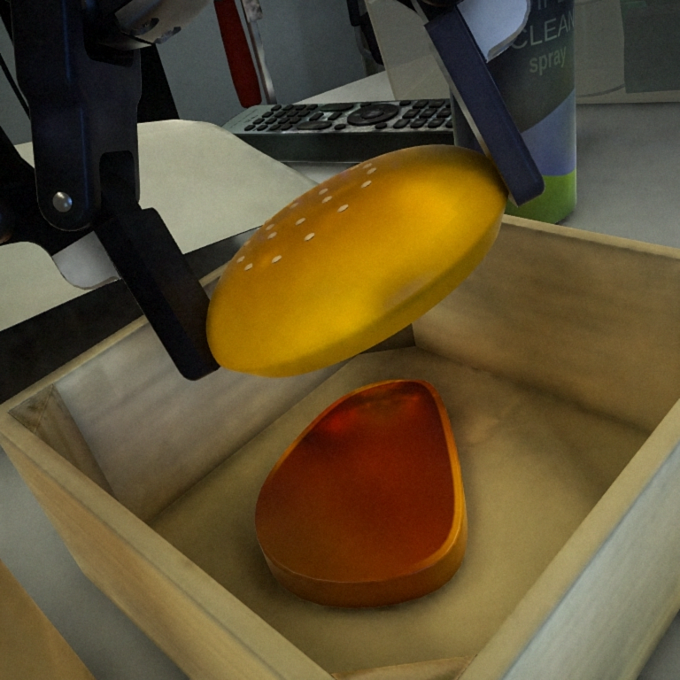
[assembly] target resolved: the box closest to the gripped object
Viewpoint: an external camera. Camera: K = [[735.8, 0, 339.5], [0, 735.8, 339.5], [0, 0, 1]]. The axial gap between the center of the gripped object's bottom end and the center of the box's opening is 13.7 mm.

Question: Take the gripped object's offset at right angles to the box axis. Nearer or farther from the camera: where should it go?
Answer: nearer
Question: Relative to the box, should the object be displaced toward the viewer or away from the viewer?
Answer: Toward the viewer
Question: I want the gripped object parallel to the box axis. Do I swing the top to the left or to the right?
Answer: Right
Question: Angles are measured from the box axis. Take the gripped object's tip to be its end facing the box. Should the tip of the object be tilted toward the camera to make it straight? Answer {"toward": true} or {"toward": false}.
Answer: {"toward": false}
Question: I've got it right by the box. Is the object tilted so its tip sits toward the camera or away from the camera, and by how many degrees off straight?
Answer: Tip toward the camera, 10°
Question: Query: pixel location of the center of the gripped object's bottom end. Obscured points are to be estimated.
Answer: (361, 280)
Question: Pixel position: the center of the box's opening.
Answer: (370, 348)
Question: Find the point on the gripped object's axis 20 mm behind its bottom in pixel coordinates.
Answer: (313, 204)
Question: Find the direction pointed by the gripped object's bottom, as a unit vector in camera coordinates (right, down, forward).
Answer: [0.51, 0.77, 0.39]
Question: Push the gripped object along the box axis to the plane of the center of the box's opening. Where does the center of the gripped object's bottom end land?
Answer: (371, 330)
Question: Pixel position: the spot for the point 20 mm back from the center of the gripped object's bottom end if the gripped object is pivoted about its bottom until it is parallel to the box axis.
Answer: (343, 198)
